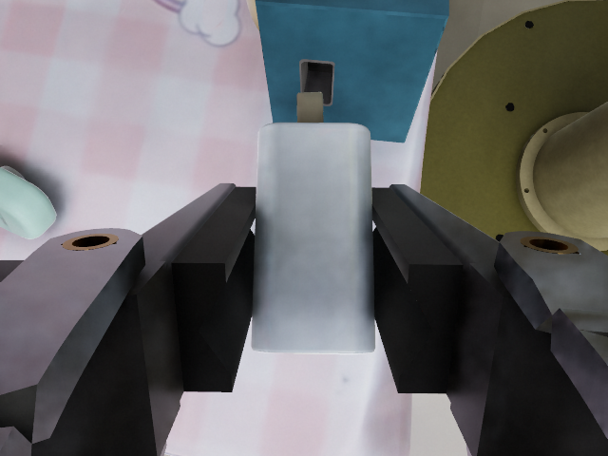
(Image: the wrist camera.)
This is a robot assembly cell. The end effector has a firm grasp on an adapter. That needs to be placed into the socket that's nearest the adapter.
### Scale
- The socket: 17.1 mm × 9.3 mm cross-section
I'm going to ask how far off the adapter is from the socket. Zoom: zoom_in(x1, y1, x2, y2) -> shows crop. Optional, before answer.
zoom_in(80, 0, 450, 370)
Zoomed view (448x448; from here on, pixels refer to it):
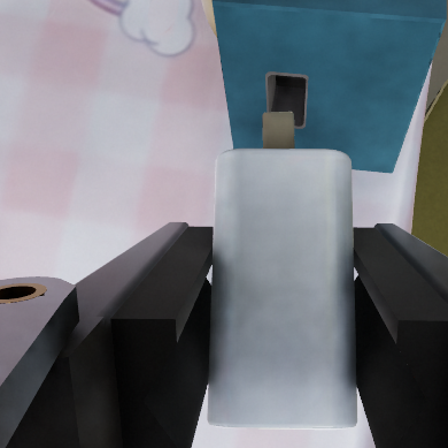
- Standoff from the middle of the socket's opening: 12.4 mm
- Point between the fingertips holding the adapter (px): (281, 275)

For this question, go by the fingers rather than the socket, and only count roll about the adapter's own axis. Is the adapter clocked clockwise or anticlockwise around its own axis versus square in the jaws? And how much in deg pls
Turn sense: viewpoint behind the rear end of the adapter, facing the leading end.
2.9° anticlockwise
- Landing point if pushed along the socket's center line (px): (286, 85)

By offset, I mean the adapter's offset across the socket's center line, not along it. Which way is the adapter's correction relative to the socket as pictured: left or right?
Right
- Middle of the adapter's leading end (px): (279, 126)
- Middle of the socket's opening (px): (286, 102)
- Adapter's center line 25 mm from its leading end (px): (278, 231)
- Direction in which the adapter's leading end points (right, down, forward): [0.01, -0.98, 0.18]

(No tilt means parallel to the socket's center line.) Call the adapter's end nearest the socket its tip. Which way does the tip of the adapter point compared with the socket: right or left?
Left

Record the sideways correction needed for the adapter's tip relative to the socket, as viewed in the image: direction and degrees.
Right, 8.1°

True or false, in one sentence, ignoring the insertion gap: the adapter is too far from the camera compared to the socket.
False, it is not too far from the camera.
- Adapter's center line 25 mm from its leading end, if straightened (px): (264, 220)

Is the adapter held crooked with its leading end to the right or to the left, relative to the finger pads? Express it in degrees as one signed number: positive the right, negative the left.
0.2

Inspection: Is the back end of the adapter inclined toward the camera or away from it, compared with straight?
The back end is inclined 12.1° away from the camera.

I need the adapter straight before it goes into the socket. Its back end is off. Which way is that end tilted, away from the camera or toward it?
Away from the camera.
